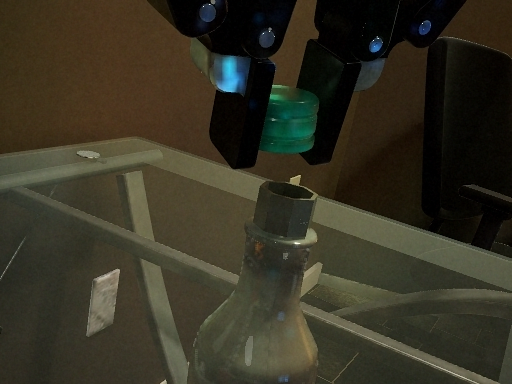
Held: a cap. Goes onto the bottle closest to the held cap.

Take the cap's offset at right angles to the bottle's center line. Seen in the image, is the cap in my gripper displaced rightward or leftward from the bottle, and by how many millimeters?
Leftward, 8.0 mm

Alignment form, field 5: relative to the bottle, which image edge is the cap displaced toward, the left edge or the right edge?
Left edge

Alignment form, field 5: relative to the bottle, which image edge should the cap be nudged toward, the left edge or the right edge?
Right edge

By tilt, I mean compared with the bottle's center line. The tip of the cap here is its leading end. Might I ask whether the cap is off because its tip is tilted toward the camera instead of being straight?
No

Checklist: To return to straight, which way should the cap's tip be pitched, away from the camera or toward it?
The tip should be pitched 5° toward the camera.

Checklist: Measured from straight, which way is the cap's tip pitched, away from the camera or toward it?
The tip is pitched 5° away from the camera.

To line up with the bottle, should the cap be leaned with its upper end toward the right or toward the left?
Its upper end should be leaned toward the right.
